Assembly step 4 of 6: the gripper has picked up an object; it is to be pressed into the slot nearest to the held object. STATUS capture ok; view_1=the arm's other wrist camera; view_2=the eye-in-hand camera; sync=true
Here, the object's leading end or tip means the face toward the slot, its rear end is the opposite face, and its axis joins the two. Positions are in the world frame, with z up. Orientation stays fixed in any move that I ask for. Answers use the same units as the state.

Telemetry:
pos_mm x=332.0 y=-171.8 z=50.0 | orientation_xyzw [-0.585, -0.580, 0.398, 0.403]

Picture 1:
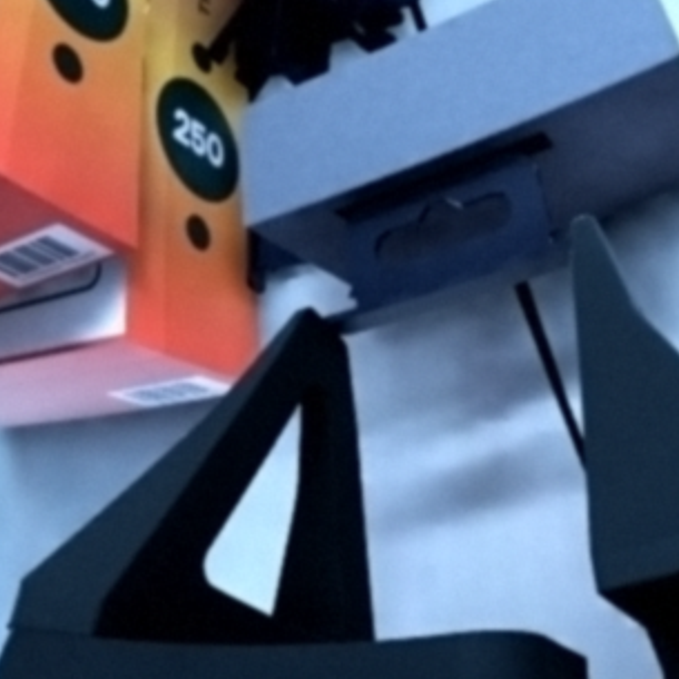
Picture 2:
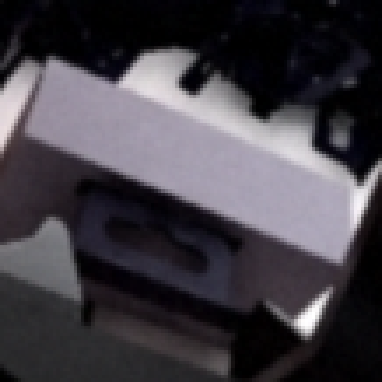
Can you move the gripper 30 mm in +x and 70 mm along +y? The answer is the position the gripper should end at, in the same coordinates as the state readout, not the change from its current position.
x=362.0 y=-101.8 z=50.0
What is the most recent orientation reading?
[-0.585, -0.580, 0.398, 0.403]
